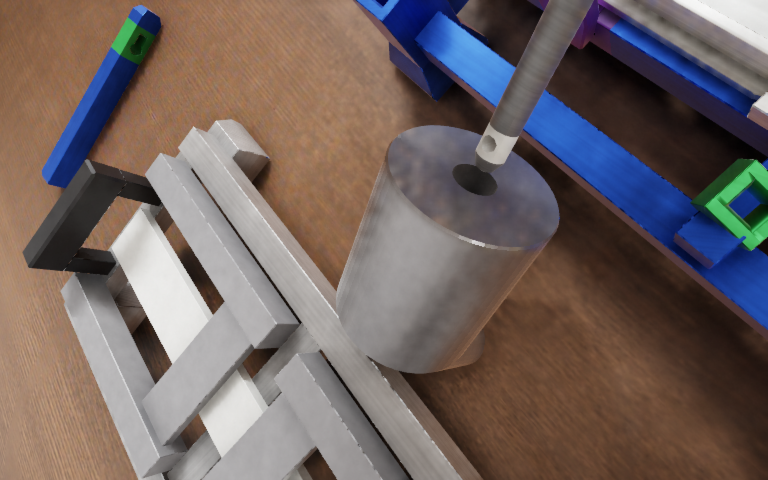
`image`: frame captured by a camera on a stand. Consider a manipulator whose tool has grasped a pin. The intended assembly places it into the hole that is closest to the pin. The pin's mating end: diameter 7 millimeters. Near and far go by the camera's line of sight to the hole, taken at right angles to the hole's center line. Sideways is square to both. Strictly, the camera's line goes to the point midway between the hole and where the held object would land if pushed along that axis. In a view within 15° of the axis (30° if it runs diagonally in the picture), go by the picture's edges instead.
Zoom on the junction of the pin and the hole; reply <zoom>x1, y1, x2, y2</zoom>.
<zoom>380, 100, 580, 300</zoom>
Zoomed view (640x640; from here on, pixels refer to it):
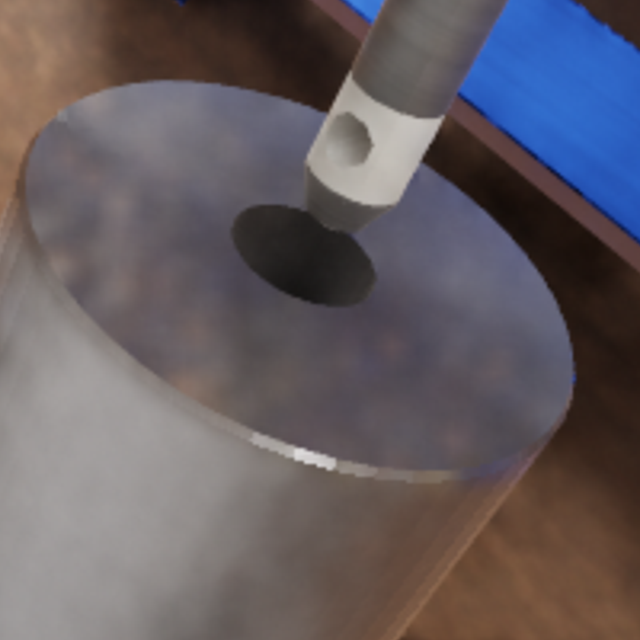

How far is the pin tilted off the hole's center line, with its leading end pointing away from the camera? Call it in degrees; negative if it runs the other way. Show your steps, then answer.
If it were straight, the pin would be seen about 60° from end-on
It's seen about 62° from end-on
Its back end leans 62 - 60 = 2° away from the camera, so its leading end points toward the camera
=> -2

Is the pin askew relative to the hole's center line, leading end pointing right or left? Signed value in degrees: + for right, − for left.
1

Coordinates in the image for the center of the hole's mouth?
(304,254)

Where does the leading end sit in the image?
(333,215)

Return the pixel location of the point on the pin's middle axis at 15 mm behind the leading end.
(430,29)

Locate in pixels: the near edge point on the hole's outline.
(283,292)

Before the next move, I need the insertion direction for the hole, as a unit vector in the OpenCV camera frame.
[-0.28, 0.68, 0.68]

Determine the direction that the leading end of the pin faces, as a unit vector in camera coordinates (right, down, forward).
[-0.29, 0.71, 0.65]

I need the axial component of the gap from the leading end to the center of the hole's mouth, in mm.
4.1 mm

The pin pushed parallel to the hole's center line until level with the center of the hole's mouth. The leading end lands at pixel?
(309,259)

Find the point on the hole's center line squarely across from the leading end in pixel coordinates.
(328,209)
